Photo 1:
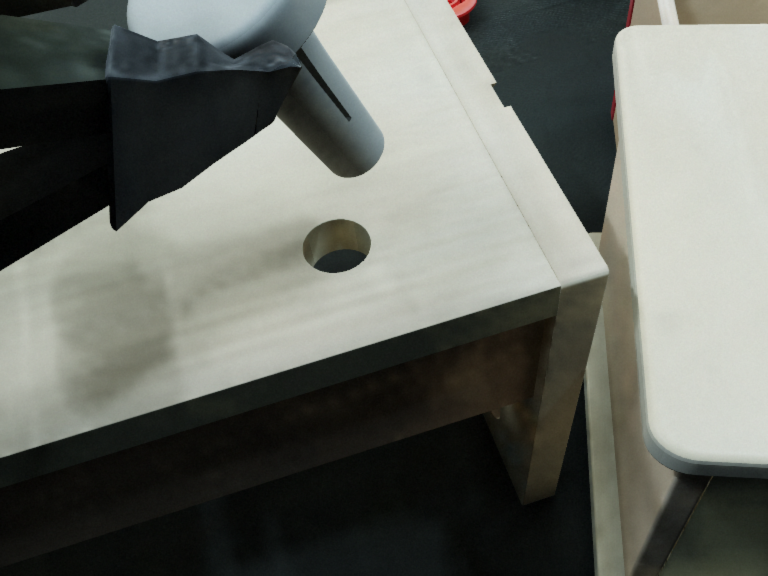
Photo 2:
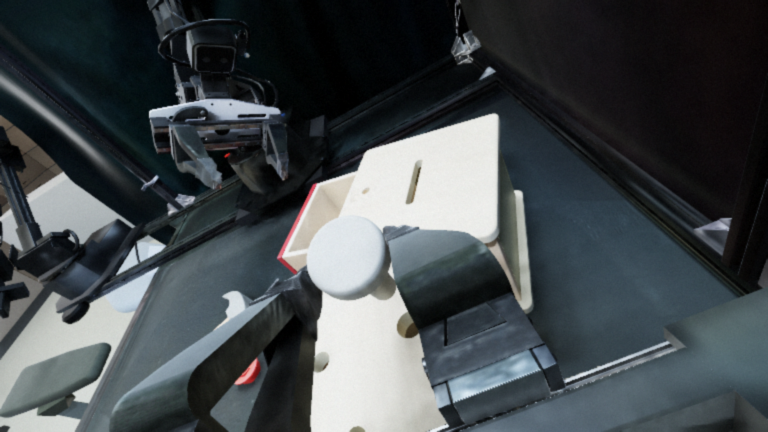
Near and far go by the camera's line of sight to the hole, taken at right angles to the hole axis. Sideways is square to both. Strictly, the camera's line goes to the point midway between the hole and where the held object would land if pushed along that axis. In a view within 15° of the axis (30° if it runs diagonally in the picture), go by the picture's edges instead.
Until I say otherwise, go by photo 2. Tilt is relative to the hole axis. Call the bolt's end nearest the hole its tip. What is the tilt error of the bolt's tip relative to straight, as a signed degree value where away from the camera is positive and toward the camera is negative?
+21°
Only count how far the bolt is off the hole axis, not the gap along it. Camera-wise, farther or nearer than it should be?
Farther
